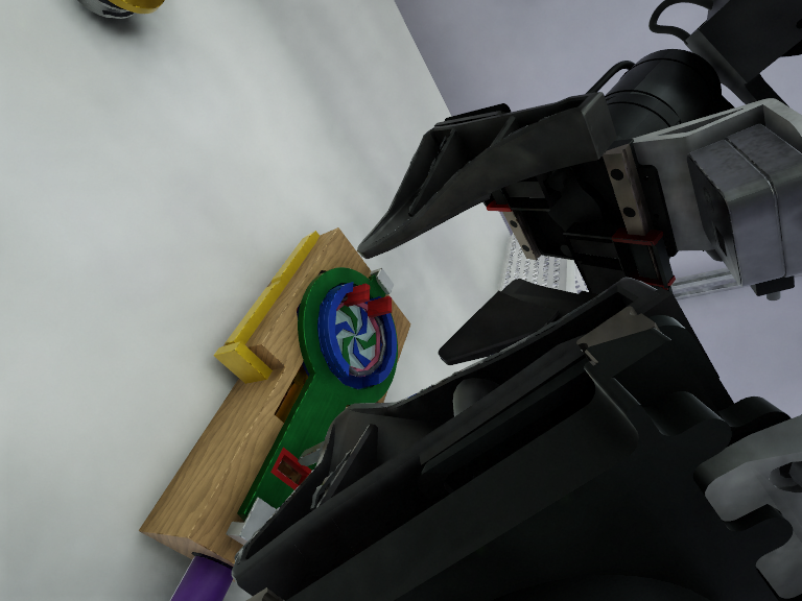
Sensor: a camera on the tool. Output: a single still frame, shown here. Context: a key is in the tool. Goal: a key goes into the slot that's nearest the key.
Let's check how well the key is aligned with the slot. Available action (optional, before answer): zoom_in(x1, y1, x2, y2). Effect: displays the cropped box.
zoom_in(240, 410, 350, 520)
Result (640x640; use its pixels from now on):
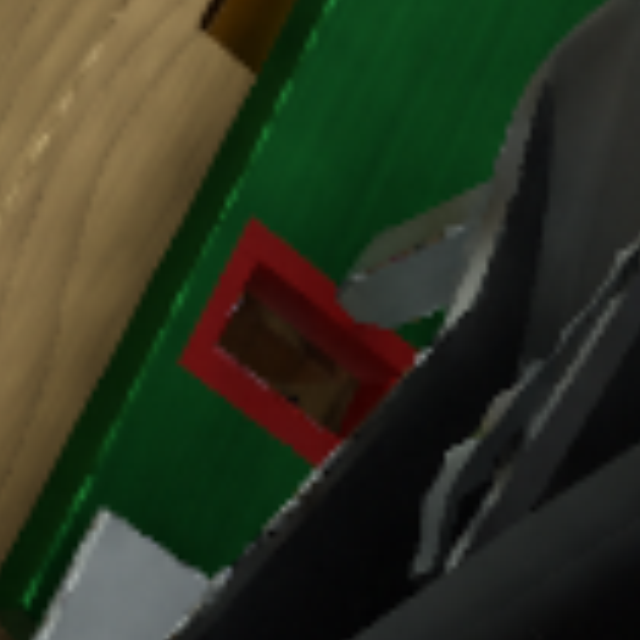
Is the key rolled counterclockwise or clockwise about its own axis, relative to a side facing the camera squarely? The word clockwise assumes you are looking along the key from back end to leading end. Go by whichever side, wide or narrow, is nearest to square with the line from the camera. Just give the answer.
counterclockwise
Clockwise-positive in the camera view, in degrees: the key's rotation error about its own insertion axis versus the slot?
16°
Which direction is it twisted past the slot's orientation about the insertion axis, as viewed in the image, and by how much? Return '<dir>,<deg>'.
clockwise,16
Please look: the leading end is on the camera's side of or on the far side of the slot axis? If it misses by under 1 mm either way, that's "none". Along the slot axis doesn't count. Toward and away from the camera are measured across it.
camera's side
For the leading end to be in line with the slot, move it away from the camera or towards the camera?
away
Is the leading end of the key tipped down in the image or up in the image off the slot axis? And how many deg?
15° down
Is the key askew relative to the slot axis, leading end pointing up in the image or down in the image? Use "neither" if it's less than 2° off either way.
down
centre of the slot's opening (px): (312, 363)
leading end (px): (397, 349)
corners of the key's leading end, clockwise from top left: (346, 264), (468, 399), (448, 434), (324, 297)
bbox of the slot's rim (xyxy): [219, 266, 399, 458]
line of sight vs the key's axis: 42°
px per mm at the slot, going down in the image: 13.8
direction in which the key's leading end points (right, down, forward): [-0.75, 0.48, 0.46]
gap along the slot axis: 12.7 mm
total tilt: 16°
